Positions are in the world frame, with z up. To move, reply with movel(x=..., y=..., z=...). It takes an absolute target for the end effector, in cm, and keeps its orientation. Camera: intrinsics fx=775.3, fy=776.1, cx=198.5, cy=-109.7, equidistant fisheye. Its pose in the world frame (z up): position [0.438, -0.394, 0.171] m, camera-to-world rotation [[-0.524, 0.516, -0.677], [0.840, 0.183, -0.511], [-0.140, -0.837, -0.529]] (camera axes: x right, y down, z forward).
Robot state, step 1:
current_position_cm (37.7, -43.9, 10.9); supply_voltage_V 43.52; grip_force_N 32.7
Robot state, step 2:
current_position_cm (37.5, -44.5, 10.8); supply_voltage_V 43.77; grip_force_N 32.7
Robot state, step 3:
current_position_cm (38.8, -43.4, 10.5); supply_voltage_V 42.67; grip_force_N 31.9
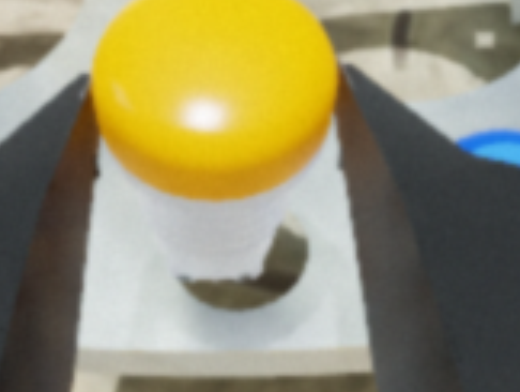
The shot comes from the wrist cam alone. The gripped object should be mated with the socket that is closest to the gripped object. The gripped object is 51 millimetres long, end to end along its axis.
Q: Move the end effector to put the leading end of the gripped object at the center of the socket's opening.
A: movel(x=38.5, y=-43.1, z=10.3)

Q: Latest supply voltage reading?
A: 42.67 V

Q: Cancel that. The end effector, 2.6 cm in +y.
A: movel(x=38.8, y=-40.8, z=10.5)
